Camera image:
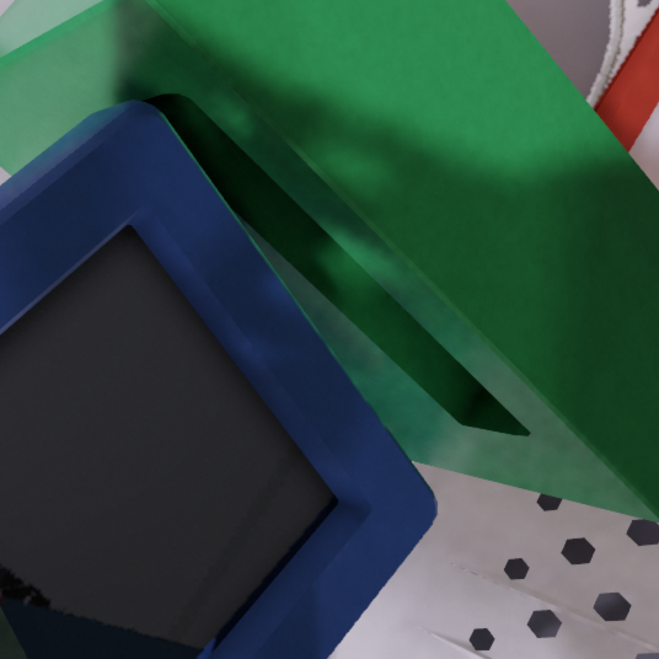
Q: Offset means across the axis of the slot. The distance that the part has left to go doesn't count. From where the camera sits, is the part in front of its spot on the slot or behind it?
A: behind
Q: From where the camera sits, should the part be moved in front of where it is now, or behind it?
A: in front
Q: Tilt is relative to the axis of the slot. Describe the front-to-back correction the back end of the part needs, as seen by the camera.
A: Leaning away from the camera
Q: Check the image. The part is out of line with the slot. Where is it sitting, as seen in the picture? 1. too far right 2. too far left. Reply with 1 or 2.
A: 2
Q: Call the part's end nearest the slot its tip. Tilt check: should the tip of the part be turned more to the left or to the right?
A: left
